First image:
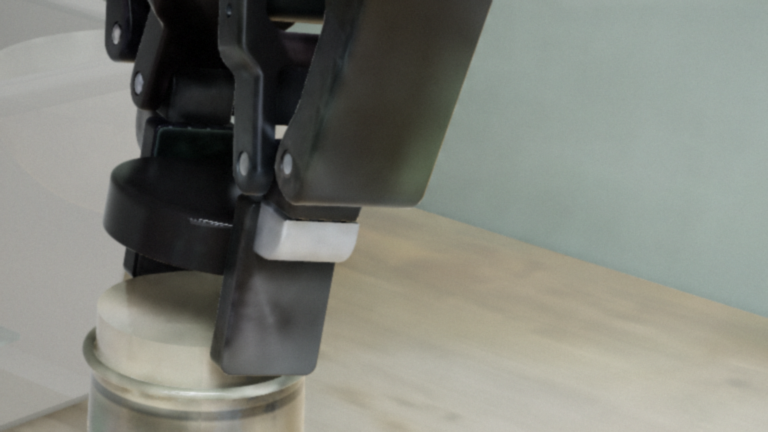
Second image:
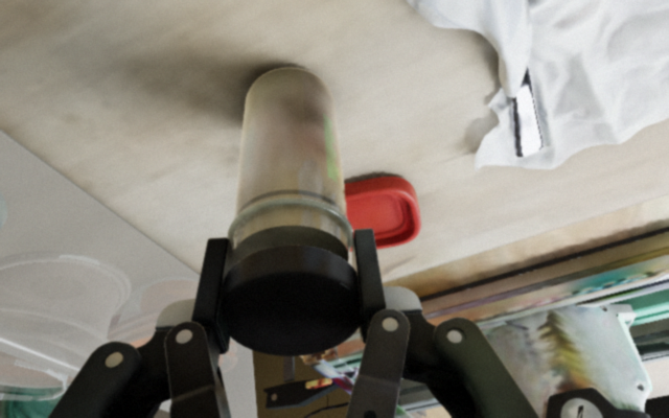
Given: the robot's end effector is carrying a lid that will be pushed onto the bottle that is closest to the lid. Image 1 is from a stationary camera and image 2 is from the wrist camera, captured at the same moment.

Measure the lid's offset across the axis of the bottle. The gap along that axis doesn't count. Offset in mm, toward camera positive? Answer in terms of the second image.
2.9 mm
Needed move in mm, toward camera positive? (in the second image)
-2.9 mm
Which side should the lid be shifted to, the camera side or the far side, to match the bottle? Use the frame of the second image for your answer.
The far side, 2.9 mm.
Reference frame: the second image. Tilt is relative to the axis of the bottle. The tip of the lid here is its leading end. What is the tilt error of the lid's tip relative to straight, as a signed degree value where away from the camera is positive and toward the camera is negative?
+8°
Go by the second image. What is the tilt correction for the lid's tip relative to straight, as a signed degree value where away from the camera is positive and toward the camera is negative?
-8°
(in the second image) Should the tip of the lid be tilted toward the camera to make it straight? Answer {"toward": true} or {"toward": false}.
{"toward": true}
